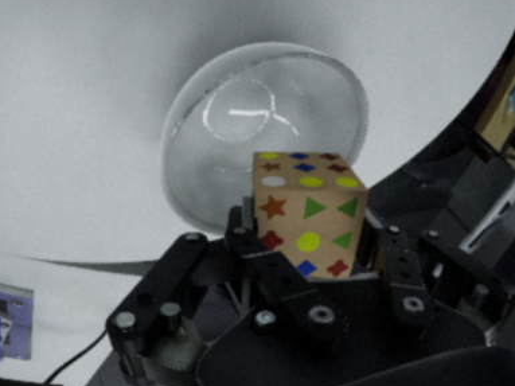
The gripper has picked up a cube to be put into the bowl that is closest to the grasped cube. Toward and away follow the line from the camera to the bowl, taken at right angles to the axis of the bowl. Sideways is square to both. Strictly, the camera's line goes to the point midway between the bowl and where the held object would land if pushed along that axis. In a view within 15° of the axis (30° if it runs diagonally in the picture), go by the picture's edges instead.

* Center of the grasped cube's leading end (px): [293, 191]
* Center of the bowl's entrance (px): [277, 163]
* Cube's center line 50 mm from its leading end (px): [306, 235]
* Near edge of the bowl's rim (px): [220, 83]
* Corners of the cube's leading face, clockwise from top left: [252, 150], [337, 152], [327, 225], [250, 226]
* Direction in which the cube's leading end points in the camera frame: [0.04, -0.32, 0.95]
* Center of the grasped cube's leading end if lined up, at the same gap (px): [291, 182]
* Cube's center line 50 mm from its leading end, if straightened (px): [334, 251]

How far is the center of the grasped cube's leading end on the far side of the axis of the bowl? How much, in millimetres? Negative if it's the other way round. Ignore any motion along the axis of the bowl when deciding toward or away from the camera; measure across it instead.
9

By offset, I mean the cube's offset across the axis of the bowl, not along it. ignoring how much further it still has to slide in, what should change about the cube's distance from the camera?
make it closer

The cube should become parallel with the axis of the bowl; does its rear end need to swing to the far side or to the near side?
Far side

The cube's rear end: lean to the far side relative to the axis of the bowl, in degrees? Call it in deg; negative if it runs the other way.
-29

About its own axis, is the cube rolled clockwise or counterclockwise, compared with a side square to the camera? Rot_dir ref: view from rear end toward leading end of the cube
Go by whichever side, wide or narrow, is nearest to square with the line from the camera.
Clockwise

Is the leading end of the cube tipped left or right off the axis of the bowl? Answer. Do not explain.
Right

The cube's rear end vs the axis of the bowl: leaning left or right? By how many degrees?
Left, 7°
